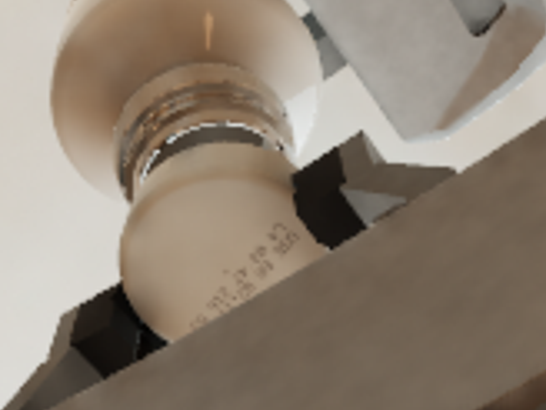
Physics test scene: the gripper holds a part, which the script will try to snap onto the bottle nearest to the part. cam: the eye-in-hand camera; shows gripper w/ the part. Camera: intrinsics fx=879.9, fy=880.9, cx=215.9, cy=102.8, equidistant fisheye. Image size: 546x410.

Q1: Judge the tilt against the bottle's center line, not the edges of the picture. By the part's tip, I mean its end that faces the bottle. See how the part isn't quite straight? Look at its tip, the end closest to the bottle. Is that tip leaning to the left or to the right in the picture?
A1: Right
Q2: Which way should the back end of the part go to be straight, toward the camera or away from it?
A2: Away from the camera, by 14.1°.
